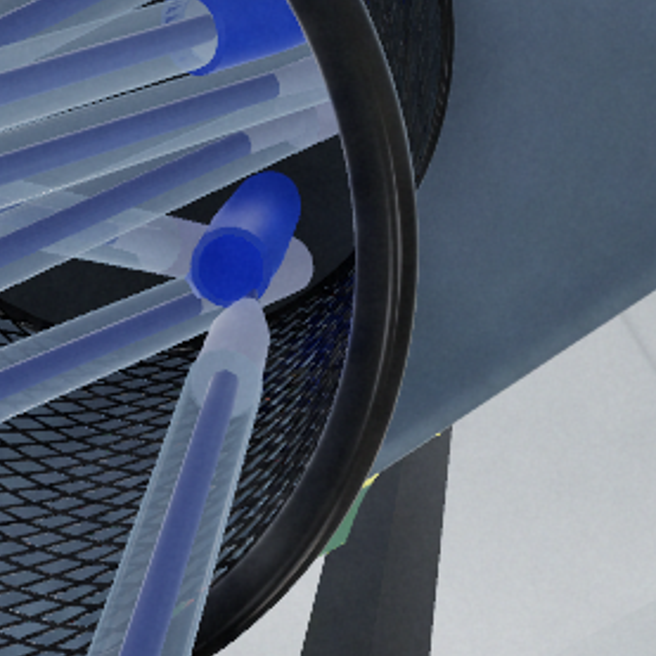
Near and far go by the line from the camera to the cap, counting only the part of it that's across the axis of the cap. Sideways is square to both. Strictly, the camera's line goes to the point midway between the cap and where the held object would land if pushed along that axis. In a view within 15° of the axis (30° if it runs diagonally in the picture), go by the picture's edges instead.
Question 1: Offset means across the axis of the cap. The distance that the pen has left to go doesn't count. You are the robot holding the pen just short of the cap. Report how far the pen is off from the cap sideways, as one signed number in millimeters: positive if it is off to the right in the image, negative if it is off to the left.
+3.5 mm
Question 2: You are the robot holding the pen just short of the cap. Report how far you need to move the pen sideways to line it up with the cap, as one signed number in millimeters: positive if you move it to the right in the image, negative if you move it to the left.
-3.5 mm
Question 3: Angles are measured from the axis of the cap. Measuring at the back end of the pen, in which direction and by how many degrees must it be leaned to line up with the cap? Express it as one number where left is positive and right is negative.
+4°
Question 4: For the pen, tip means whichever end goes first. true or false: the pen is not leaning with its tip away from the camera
true
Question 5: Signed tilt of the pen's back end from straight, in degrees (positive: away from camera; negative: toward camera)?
+6°
